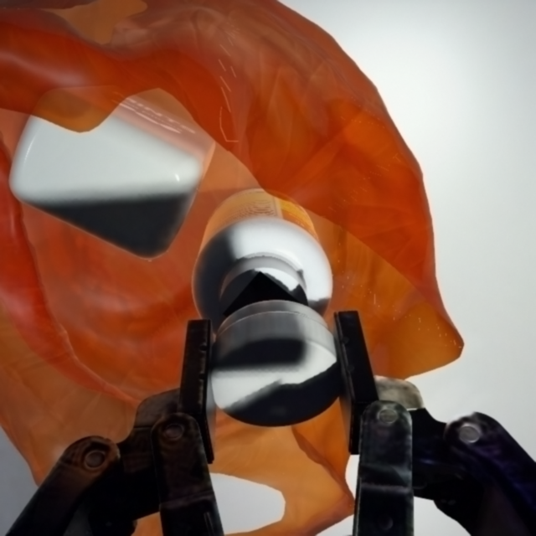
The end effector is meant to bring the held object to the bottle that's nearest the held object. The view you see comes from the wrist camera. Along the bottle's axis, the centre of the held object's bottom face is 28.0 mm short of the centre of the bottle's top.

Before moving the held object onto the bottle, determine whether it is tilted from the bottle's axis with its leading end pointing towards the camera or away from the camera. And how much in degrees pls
Towards, 21 deg
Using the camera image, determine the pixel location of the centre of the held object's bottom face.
[273, 343]
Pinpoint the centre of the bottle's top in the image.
[263, 310]
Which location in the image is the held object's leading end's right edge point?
[331, 339]
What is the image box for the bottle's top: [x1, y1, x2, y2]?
[218, 267, 308, 351]
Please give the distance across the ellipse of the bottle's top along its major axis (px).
90 px
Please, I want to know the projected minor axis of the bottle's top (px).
84 px
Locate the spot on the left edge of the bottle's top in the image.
[218, 313]
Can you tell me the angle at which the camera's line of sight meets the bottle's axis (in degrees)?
22 deg
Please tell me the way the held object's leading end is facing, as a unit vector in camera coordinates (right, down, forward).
[-0.05, -0.62, 0.78]
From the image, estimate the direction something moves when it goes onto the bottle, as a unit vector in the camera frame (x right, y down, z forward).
[-0.03, -0.30, 0.95]
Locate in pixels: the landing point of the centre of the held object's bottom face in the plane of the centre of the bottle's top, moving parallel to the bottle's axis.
[270, 310]
